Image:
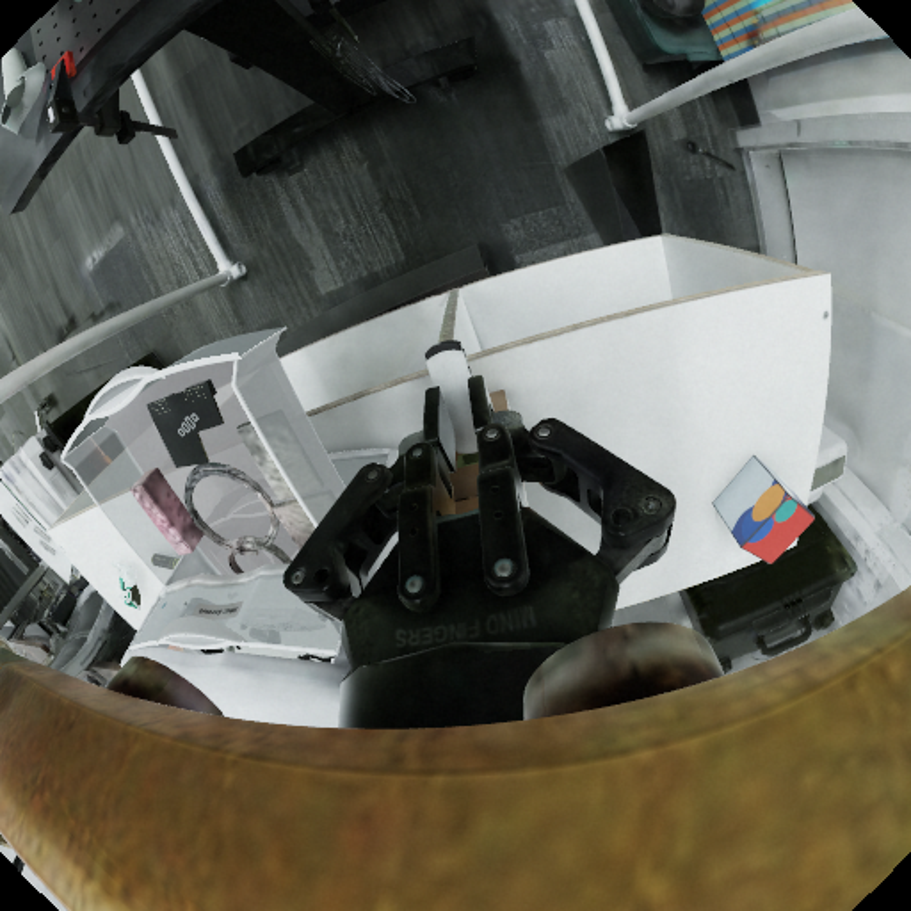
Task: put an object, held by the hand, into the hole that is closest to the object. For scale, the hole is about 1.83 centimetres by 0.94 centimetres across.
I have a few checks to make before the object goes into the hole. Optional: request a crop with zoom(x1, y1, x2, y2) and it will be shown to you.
zoom(350, 290, 540, 480)
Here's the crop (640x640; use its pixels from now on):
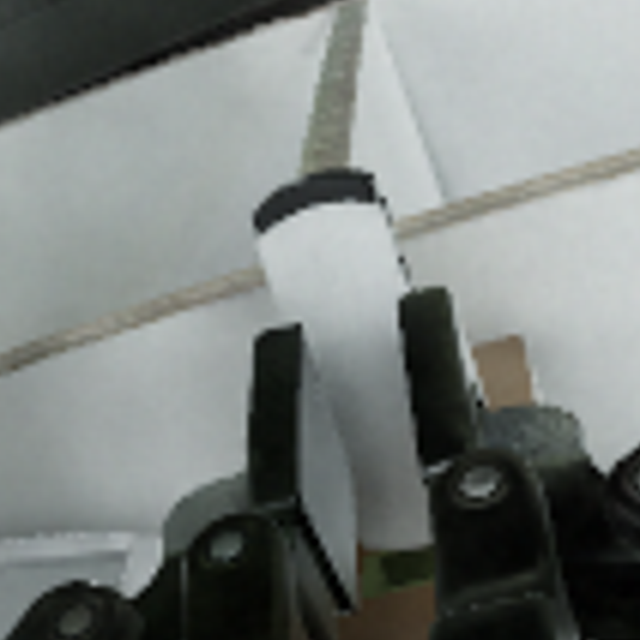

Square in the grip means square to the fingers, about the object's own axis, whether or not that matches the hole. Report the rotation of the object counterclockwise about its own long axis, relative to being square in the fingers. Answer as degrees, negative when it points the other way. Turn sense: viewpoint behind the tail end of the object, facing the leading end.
0

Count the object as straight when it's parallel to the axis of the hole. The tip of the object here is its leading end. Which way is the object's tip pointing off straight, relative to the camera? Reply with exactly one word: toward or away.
toward

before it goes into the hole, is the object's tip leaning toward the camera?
yes

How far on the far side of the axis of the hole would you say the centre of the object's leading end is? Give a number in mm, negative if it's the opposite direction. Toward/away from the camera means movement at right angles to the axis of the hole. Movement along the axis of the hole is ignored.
-2

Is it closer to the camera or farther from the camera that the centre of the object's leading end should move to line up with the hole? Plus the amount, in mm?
Farther, 2 mm

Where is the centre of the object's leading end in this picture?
(428, 543)

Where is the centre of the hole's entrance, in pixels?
(437, 559)

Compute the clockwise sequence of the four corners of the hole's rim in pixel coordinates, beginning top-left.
(378, 556), (495, 527), (499, 561), (376, 591)

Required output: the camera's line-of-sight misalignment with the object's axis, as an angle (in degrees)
66 degrees

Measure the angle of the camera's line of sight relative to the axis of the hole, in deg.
58 degrees

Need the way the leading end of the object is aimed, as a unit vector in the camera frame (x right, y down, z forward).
[0.30, 0.87, 0.40]

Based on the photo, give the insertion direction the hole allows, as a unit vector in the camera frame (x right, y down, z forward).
[0.30, 0.81, 0.51]

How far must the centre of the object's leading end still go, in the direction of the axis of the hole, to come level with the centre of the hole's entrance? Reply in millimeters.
4 mm

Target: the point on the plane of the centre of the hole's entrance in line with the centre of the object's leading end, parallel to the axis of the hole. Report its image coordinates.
(436, 566)

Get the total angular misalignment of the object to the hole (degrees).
7 degrees
